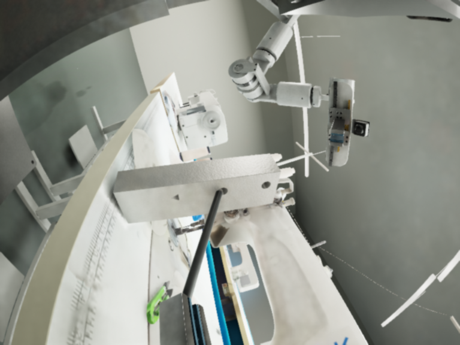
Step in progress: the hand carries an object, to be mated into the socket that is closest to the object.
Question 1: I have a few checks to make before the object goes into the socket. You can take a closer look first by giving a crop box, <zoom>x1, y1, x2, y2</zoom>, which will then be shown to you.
<zoom>160, 150, 260, 250</zoom>
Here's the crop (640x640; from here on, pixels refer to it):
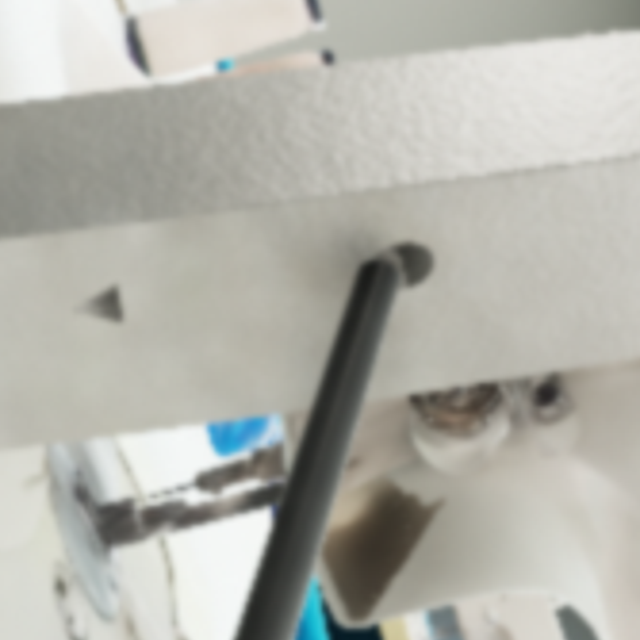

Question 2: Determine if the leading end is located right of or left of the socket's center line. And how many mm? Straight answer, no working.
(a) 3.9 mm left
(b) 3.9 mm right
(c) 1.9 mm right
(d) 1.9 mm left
a

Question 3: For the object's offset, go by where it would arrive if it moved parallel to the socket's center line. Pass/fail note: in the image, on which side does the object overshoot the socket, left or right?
Left

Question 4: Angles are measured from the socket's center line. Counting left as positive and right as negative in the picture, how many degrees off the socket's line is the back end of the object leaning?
21°

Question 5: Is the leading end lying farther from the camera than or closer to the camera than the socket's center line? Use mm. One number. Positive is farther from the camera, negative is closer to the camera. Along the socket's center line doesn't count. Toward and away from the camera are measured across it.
-1.6

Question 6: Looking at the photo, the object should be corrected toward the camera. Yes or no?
No

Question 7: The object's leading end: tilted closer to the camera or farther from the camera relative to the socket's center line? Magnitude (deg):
11° farther

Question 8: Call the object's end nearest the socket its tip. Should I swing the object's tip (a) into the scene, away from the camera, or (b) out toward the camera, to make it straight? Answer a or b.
b

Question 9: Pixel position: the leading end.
[378, 277]

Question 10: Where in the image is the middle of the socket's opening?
[401, 266]

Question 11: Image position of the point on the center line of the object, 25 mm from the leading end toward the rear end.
[343, 386]

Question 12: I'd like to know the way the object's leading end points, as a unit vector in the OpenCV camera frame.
[0.16, -0.56, 0.81]

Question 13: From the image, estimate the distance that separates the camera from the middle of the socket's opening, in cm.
22.1 cm

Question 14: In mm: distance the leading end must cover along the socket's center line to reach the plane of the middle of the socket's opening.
2.3 mm

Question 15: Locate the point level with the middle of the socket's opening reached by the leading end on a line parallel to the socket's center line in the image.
[375, 266]

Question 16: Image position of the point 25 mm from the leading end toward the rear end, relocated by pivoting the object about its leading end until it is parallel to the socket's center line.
[412, 397]

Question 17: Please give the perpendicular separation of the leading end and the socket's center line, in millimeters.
4.3
